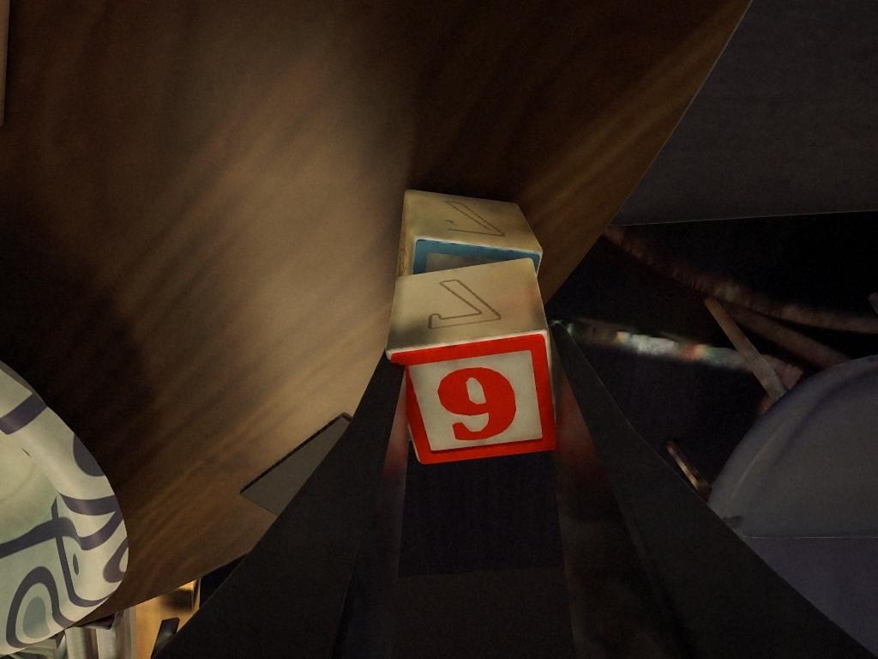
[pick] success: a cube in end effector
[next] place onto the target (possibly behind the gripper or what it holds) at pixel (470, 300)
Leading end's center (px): [474, 322]
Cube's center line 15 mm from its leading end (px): [475, 363]
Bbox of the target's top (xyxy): [401, 240, 544, 352]
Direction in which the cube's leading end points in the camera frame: [0.02, -0.57, 0.82]
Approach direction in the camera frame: [-0.07, -0.57, 0.82]
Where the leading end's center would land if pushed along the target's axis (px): [471, 309]
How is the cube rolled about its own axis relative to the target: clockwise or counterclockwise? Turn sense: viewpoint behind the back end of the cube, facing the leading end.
Counterclockwise
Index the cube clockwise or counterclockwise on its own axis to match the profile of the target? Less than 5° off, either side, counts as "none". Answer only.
Clockwise
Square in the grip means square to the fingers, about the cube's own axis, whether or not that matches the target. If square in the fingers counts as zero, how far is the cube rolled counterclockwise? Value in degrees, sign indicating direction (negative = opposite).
10
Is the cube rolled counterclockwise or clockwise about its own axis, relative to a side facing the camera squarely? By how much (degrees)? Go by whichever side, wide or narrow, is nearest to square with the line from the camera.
7° counterclockwise
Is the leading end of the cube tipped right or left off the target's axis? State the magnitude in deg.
5° right
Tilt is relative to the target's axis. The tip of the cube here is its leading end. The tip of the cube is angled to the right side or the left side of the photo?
It is angled to the right side.
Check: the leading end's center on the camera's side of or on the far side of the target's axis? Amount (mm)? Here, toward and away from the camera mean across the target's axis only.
2.5 mm to the far side
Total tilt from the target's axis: 5°
